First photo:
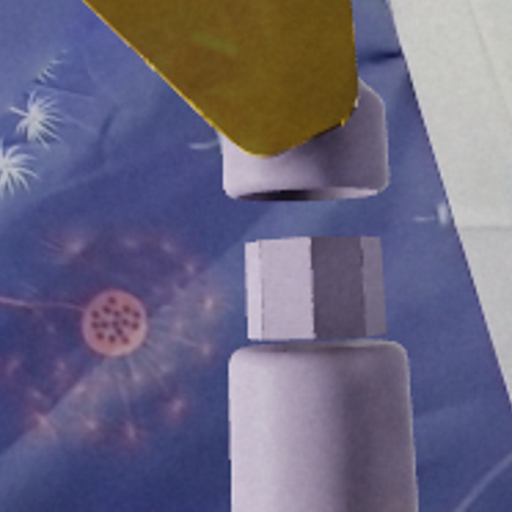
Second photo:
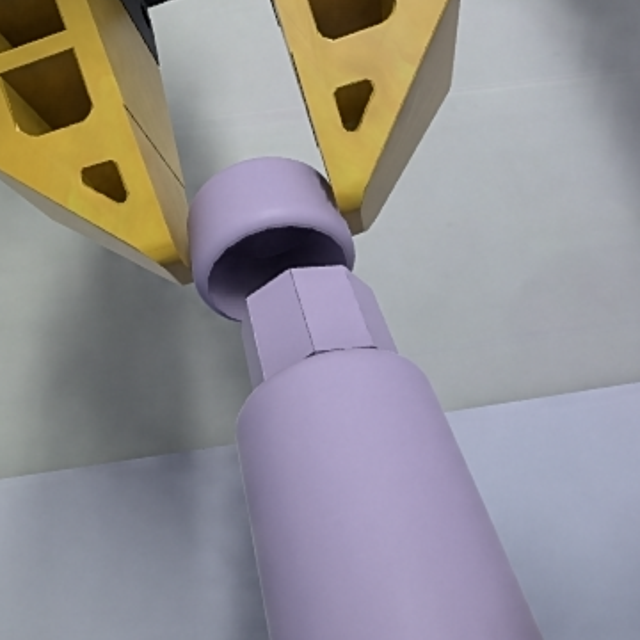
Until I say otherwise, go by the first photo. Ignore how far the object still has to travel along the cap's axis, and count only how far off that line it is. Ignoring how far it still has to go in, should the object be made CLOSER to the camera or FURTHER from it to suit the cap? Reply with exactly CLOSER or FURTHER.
FURTHER
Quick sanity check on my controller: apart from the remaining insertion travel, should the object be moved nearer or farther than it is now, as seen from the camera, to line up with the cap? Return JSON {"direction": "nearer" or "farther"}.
{"direction": "farther"}
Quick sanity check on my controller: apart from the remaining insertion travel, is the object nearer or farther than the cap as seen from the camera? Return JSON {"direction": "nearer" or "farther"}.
{"direction": "nearer"}
